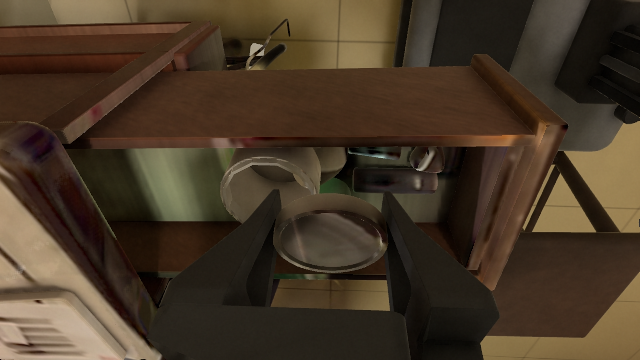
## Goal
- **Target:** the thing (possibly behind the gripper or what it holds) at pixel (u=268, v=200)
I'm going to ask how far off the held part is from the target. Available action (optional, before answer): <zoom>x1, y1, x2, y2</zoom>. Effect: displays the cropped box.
<zoom>200, 10, 540, 350</zoom>
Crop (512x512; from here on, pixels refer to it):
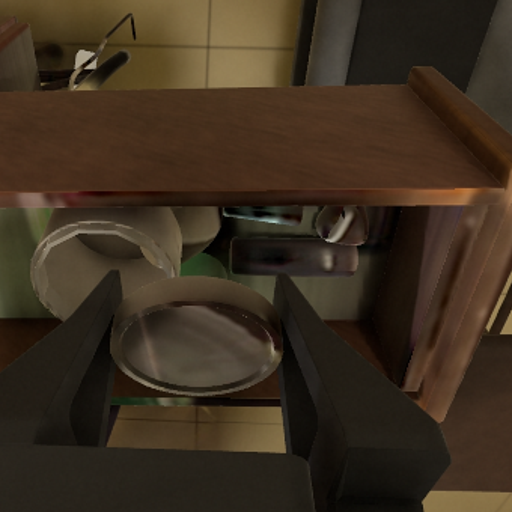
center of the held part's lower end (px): x=196, y=329
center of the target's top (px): x=103, y=286
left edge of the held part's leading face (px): x=113, y=321
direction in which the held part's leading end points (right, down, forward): [0.04, -0.73, 0.68]
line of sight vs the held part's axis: 55.0 degrees
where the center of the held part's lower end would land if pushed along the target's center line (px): x=197, y=301

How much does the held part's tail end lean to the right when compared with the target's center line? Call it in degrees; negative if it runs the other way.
1.2

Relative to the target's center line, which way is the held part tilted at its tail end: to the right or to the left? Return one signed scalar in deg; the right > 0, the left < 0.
1.2

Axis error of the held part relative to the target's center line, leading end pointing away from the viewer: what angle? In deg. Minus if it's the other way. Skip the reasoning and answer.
-9.9

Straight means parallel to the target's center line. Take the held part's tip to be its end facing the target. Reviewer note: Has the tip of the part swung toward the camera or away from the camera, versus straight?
The tip has swung 9.9° toward the camera.

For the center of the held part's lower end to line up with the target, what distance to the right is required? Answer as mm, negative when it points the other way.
-32

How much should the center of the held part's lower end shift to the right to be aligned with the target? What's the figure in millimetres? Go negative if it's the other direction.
-32

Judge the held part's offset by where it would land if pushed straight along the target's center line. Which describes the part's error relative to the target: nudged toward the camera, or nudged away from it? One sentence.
It's nudged away from the camera.

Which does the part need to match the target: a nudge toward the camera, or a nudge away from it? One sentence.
It needs a nudge toward the camera.
